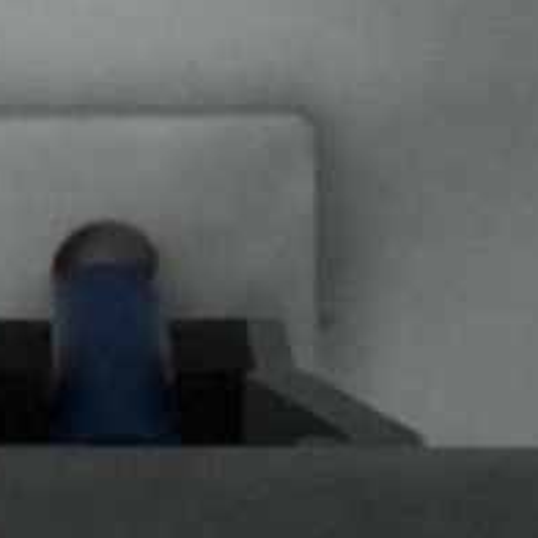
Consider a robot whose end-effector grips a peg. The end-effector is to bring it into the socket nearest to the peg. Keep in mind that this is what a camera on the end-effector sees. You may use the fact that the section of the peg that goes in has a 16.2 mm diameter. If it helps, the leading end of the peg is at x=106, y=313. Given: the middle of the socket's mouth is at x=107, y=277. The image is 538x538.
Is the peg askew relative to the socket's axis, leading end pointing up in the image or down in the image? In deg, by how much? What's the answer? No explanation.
up, 9°
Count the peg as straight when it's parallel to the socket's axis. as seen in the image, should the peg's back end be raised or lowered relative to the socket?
it should be raised.
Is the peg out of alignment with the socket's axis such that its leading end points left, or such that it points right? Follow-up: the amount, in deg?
0°
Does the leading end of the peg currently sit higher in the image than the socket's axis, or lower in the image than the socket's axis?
lower
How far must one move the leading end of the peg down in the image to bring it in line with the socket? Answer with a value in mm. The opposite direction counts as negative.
-5
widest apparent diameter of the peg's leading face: 109 px
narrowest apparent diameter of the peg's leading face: 102 px
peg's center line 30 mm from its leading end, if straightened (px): x=111, y=379
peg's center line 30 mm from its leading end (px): x=111, y=414
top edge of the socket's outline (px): x=107, y=221
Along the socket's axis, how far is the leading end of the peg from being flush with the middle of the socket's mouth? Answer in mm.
Can't tell exactly when looking along the axis: about 0 to 21 mm. A look from the side would settle it.
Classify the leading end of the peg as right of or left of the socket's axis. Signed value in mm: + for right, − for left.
0
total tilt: 9°
